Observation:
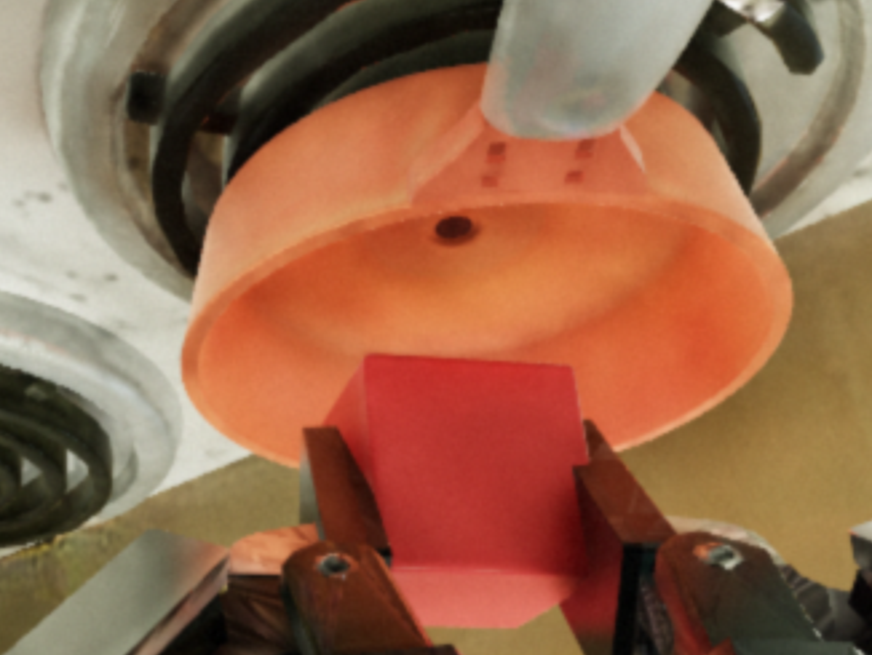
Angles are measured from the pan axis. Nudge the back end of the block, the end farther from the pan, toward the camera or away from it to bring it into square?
Toward the camera

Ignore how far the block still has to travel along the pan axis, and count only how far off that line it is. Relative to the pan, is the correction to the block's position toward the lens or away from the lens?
Away from the lens

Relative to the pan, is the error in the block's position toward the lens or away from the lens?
Toward the lens

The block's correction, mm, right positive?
6 mm

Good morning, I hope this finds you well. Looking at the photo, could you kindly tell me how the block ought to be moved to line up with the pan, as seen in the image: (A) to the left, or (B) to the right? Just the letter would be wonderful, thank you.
B

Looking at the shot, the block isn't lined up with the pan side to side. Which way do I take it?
Right

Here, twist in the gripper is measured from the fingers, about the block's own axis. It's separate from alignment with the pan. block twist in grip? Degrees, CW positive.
+10°
